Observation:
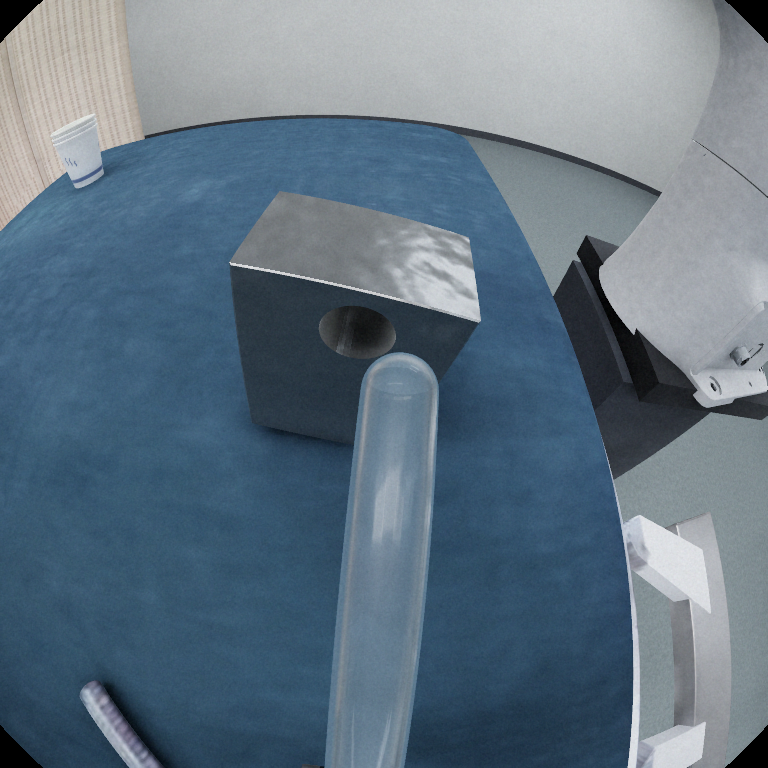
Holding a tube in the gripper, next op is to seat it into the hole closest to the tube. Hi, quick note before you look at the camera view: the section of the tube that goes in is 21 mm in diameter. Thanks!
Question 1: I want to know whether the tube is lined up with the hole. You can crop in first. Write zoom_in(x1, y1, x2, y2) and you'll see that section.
zoom_in(210, 250, 600, 640)
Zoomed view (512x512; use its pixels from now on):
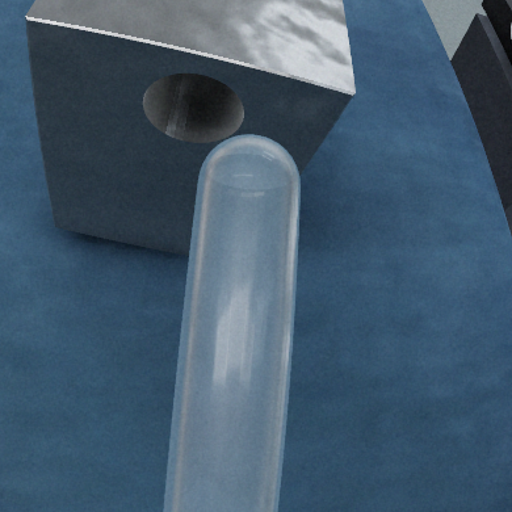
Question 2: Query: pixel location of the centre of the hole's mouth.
[192, 110]
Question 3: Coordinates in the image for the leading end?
[252, 139]
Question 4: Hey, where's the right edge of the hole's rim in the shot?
[243, 117]
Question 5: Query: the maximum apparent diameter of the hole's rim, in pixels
102
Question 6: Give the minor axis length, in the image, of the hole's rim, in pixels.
68
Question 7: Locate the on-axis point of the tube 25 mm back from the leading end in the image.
[243, 255]
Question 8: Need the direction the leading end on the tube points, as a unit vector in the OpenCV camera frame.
[0.09, -0.92, 0.38]
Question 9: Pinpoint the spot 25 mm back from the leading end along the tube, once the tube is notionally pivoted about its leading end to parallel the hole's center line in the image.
[243, 245]
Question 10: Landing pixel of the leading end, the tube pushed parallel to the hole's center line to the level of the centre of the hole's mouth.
[253, 126]
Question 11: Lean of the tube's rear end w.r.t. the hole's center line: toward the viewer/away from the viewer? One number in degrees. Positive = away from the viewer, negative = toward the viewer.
12
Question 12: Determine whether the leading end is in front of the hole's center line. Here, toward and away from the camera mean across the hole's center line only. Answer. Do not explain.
no
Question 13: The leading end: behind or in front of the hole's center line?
behind
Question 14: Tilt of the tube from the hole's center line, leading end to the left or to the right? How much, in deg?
1 degree left
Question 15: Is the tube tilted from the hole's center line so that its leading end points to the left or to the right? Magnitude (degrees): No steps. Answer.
1 degree left
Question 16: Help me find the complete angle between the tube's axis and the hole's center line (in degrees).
12
